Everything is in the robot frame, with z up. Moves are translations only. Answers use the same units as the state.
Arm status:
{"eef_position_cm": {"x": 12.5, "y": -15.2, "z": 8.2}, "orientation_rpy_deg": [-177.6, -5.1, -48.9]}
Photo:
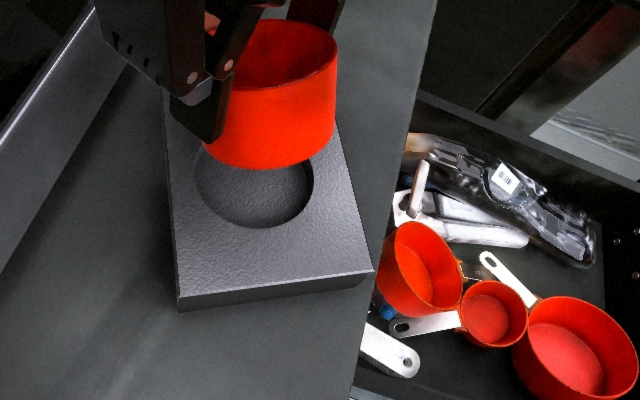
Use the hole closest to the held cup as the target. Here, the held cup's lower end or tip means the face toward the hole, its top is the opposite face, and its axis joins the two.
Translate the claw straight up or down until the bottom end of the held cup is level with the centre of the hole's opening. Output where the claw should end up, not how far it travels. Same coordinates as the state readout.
{"x": 12.5, "y": -15.2, "z": 4.3}
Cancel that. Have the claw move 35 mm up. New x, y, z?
{"x": 12.5, "y": -15.2, "z": 11.7}
